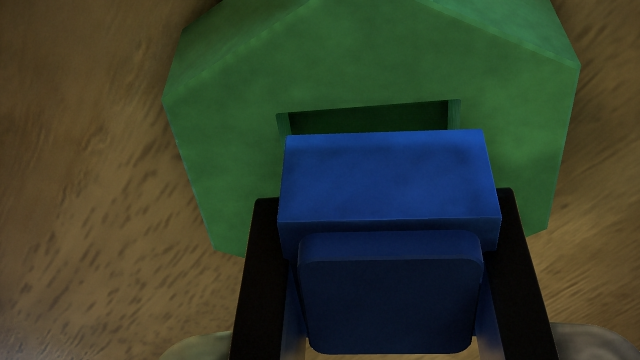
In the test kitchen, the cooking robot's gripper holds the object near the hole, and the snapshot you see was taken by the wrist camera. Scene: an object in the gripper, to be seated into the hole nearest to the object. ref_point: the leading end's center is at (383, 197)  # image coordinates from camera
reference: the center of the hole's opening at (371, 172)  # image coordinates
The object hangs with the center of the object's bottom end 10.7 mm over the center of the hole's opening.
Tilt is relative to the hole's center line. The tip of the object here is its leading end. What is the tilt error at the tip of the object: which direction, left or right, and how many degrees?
Right, 2°
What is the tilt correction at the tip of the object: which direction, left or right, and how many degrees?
Left, 2°
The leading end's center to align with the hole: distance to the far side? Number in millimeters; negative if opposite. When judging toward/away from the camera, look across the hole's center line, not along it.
+4
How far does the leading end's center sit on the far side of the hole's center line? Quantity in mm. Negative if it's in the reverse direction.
-4
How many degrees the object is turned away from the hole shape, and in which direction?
2° clockwise
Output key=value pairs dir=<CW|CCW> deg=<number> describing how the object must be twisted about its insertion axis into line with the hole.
dir=CCW deg=2
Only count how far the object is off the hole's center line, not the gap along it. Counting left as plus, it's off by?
-2 mm
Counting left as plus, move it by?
2 mm
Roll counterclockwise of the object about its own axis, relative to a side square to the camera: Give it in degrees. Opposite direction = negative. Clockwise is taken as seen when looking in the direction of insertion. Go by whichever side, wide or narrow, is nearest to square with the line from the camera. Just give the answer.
-1
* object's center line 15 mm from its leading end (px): (386, 264)
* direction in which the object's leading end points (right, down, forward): [0.04, -0.71, 0.70]
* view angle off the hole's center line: 44 degrees
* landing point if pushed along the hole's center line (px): (380, 157)
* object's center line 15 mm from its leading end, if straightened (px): (389, 263)
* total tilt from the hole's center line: 2 degrees
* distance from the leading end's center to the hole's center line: 4 mm
